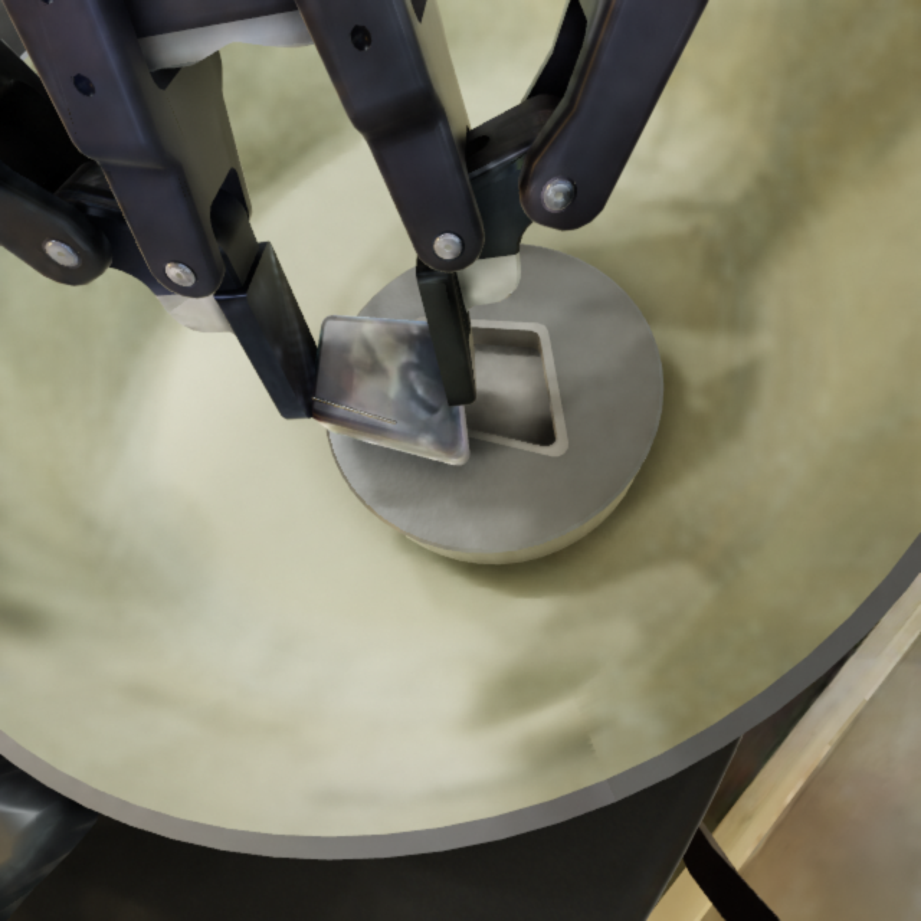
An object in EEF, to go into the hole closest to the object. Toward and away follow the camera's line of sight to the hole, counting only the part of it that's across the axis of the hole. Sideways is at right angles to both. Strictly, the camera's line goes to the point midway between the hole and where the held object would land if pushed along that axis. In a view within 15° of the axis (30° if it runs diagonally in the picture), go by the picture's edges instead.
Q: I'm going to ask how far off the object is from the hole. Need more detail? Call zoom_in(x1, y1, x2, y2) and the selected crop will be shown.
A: zoom_in(230, 180, 760, 710)
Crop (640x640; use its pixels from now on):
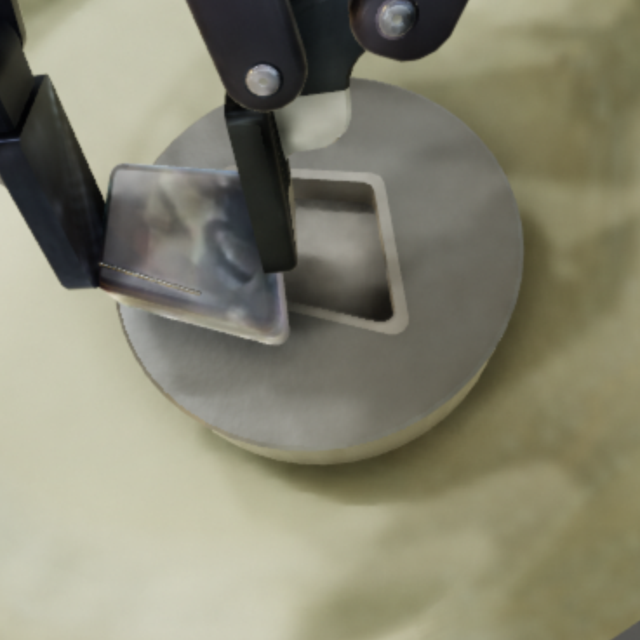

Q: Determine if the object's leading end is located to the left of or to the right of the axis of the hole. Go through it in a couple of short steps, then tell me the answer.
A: Bottom at (208, 266), hole at (306, 243)
Gap along the axis ≈ 4.9 mm
Pushed straight in, it lands at (214, 274)
Its miss has a component of 96.9 px left
Scale that way ≈ 4.19 px/mm
Offset = 96.9 / 4.19 = 23.1 mm
So: Left

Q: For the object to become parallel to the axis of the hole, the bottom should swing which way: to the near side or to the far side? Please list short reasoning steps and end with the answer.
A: If it were straight, the object would be seen about 30° from end-on
It's seen about 26° from end-on
Its tail end leans 30 - 26 = 4° to the near side, so its bottom points to the far side
So: Near side

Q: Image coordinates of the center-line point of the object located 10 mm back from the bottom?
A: (196, 249)

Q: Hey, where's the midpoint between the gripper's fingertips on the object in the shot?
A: (187, 250)

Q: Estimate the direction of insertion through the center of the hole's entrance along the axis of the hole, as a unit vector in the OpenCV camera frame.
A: [0.17, 0.31, 0.94]

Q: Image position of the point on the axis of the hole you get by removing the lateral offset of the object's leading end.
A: (304, 234)

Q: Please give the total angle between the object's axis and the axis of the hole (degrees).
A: 4
